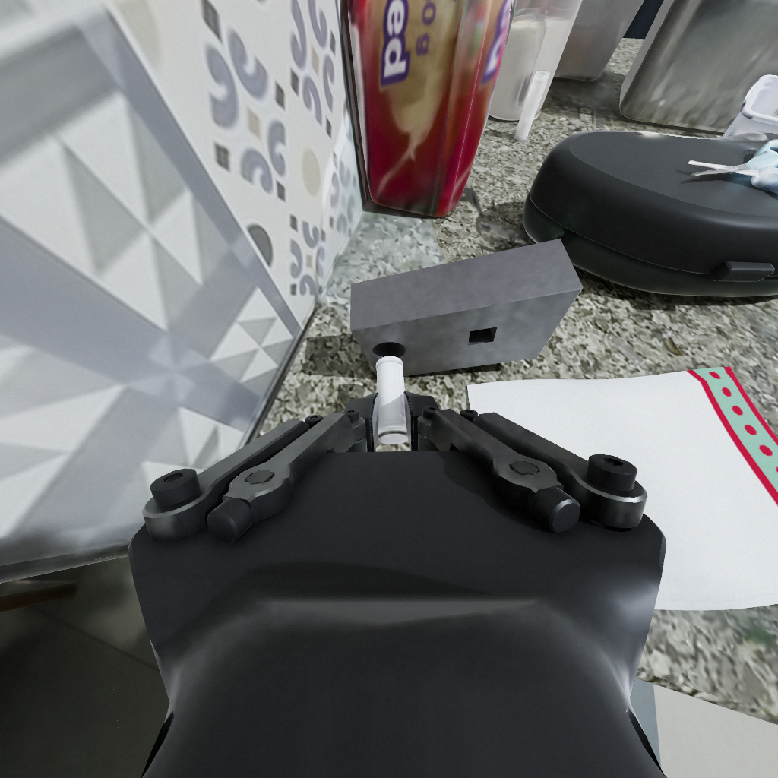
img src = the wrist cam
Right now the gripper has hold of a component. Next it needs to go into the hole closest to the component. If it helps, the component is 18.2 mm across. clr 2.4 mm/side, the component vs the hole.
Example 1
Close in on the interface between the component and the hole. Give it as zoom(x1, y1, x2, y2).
zoom(300, 310, 460, 470)
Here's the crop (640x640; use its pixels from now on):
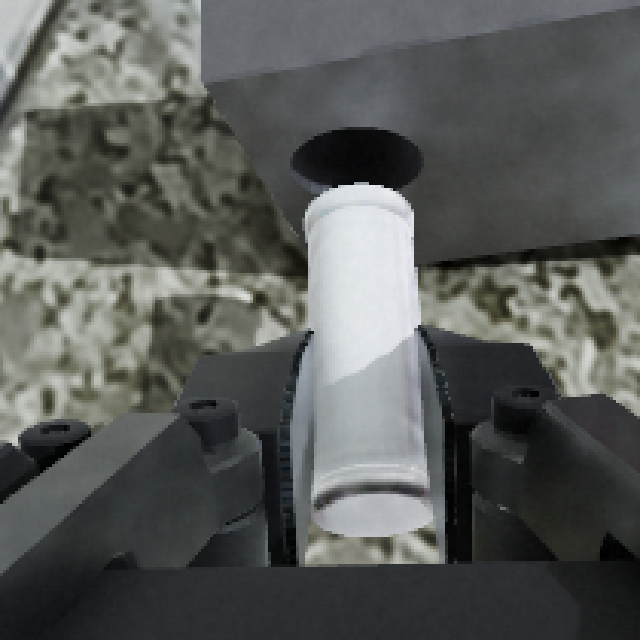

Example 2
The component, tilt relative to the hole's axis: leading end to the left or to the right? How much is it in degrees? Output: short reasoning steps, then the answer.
Leading end at (358, 217)
50 mm back along its center line: (373, 495)
If it were straight, that would be at (374, 512)
The difference has a component of 0.2 px to the right
At about 6.93 px/mm, that's 0.2 / 6.93 = 0.0 mm
Its back end leans asin(0.0 / 50) = 0° that way
Answer: 0°

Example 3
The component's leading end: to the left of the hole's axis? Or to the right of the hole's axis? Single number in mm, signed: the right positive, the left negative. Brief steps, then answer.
Leading end at (358, 217), hole at (356, 165)
Gap along the axis ≈ 9.8 mm
Pushed straight in, it lands at (356, 167)
Its miss has a component of 0.2 px to the left
Scale that way ≈ 5.83 px/mm
Offset = 0.2 / 5.83 = 0.0 mm
Answer: 0.0

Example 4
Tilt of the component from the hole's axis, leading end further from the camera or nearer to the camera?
Further
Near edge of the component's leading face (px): (356, 181)
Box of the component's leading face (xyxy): [304, 181, 413, 249]
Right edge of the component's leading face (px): (413, 214)
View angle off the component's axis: 51°
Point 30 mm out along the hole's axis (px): (364, 326)
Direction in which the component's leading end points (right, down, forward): [-0.04, -0.84, 0.54]
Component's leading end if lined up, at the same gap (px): (358, 216)
